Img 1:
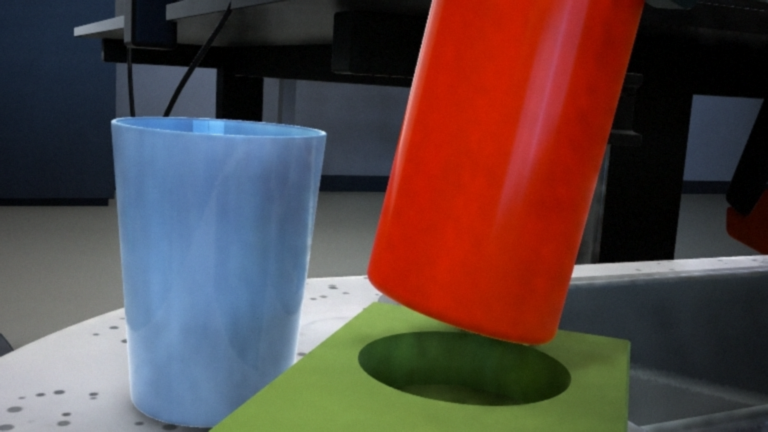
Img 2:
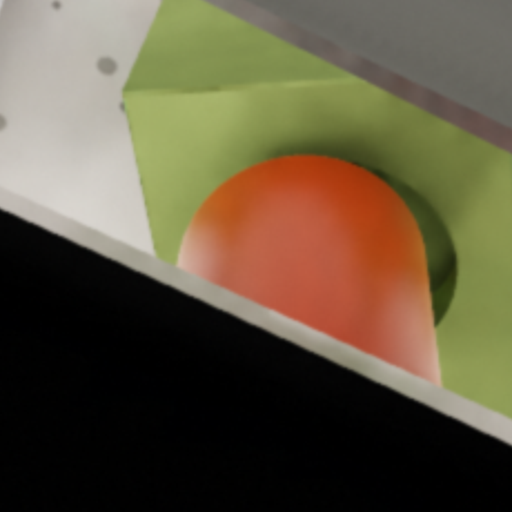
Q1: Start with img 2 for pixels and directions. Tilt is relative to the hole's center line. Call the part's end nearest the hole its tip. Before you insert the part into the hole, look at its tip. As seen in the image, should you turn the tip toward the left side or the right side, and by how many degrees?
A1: The right side, 9 degrees

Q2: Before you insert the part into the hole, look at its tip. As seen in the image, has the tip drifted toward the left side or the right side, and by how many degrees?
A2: The left side, 9 degrees

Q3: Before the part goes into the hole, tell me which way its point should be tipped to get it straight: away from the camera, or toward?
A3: Toward

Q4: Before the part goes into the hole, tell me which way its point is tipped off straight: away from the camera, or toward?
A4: Away

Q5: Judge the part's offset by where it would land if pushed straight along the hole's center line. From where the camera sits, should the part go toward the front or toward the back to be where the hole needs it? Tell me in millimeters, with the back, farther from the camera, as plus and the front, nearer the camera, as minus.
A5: +4 mm

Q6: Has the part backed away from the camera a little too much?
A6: No

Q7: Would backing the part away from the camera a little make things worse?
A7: No

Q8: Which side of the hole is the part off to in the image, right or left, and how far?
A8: Left, 4 mm
